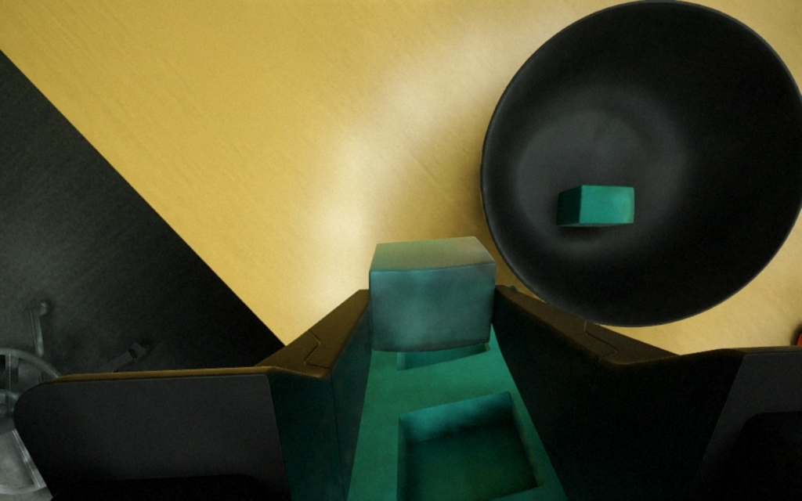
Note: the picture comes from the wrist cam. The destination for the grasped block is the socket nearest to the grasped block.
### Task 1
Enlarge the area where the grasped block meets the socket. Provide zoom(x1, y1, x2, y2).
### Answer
zoom(280, 61, 720, 501)
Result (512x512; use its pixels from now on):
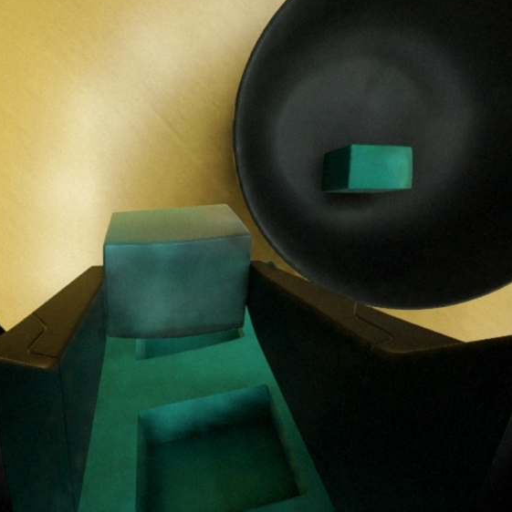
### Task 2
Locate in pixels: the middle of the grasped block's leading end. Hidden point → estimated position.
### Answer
(172, 309)
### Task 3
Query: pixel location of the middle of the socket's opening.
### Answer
(209, 446)
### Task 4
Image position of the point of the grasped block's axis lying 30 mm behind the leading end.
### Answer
(170, 221)
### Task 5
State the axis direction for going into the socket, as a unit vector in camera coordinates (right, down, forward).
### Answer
[0.23, 0.91, 0.35]
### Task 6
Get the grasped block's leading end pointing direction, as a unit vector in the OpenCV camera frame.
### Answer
[0.04, 0.95, 0.31]
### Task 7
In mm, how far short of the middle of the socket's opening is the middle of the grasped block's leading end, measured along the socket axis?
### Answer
35 mm
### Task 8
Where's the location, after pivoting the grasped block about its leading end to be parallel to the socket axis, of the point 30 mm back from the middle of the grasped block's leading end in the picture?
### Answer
(151, 225)
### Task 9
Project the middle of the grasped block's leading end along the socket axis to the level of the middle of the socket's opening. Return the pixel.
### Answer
(192, 392)
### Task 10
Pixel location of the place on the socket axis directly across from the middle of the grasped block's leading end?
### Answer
(187, 353)
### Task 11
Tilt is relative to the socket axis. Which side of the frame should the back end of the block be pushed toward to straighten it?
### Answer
Left
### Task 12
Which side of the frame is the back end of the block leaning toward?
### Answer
Right
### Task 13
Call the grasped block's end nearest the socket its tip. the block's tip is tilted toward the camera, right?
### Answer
yes
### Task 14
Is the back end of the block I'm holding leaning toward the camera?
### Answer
No.
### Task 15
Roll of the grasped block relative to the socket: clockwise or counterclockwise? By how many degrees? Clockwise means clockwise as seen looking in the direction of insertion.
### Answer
counterclockwise, 1°
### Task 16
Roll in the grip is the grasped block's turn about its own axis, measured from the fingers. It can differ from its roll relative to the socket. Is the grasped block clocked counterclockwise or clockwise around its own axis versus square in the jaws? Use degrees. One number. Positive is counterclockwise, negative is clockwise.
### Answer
-1
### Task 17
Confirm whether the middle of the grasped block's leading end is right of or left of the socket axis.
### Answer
left
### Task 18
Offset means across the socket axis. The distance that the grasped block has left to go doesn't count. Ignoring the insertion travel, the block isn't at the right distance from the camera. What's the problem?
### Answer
It's too far from the camera.
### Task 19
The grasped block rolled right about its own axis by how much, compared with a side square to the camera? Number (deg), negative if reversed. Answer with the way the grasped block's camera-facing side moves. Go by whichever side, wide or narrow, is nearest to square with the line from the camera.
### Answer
5
